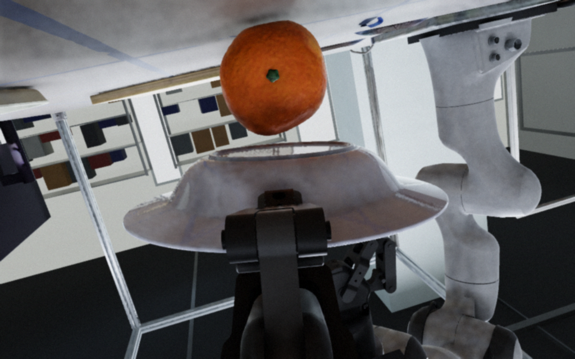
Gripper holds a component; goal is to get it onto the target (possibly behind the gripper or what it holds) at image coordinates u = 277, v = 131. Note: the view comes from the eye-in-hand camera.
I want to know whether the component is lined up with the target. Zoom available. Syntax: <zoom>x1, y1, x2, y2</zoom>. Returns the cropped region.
<zoom>180, 0, 440, 260</zoom>
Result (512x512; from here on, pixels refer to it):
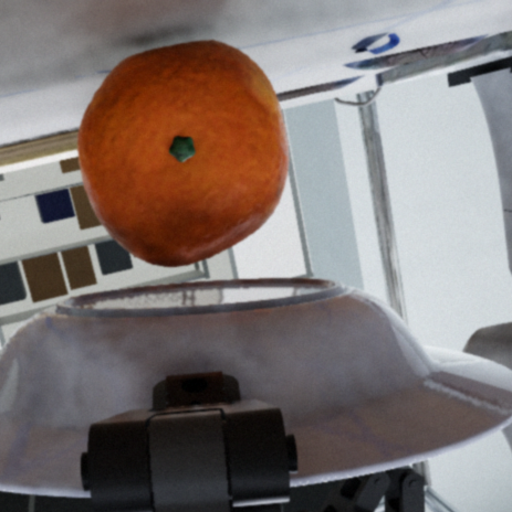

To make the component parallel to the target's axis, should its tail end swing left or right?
Right

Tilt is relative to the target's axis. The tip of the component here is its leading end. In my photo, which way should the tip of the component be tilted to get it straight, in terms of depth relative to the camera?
Toward the camera

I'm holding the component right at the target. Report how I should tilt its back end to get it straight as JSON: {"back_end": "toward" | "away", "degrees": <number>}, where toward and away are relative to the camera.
{"back_end": "away", "degrees": 5}

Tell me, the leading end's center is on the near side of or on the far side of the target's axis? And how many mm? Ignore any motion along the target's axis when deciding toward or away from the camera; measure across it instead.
Unclear from this view: somewhere between 13.0 mm to the near side and 0.0 mm. I'd look again from closer, or from another side.

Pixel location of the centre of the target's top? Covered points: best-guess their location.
x=192, y=258

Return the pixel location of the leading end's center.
x=200, y=291

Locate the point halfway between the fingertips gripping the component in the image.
x=199, y=426

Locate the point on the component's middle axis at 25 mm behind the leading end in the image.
x=204, y=358

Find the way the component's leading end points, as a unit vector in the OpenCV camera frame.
[-0.07, -0.98, -0.17]

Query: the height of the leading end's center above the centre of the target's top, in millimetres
11.6 mm

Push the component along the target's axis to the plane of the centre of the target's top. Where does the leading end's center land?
x=193, y=260

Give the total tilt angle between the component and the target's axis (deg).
10°
